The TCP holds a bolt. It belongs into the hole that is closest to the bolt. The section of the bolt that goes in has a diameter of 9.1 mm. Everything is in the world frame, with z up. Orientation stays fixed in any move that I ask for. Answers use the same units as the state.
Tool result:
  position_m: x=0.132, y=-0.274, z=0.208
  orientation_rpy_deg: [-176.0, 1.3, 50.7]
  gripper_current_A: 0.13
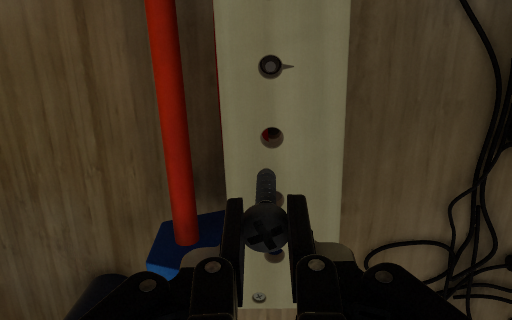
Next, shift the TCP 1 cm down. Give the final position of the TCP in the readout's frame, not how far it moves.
x=0.132, y=-0.274, z=0.198

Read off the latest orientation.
[-176.0, 1.3, 50.7]
